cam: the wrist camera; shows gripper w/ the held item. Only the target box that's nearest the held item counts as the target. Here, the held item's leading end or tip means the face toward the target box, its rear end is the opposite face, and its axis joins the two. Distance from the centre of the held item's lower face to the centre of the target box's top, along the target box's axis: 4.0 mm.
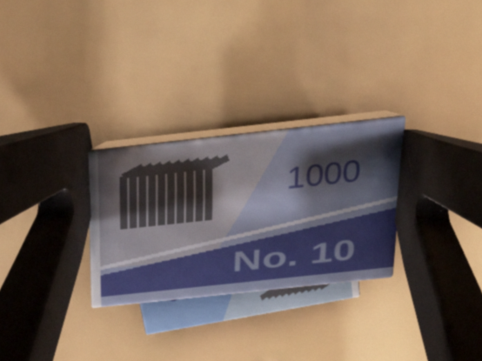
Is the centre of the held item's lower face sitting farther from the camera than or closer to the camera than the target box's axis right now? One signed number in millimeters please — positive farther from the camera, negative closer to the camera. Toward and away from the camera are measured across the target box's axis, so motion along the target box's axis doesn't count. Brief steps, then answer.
Leading end at (241, 199), target box at (243, 253)
Gap along the axis ≈ 4.0 mm
Pushed straight on, it lands at (241, 194)
Its miss has a component of 58.7 px closer to the camera
Scale that way ≈ 4.12 px/mm
Offset = 58.7 / 4.12 = 14.2 mm
Answer: -14.2
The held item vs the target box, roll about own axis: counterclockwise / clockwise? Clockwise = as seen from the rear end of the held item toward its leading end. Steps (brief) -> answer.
Across its leading end, its midline runs from (97, 214) to (387, 184)
Matched to the target box, that would run from (99, 224) to (386, 174)
So it's rolled about 4° clockwise
Answer: Clockwise
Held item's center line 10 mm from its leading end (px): (242, 212)
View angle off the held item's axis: 15°
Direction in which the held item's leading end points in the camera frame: [-0.01, -0.21, 0.98]
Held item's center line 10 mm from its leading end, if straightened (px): (241, 212)
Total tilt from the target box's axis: 1°
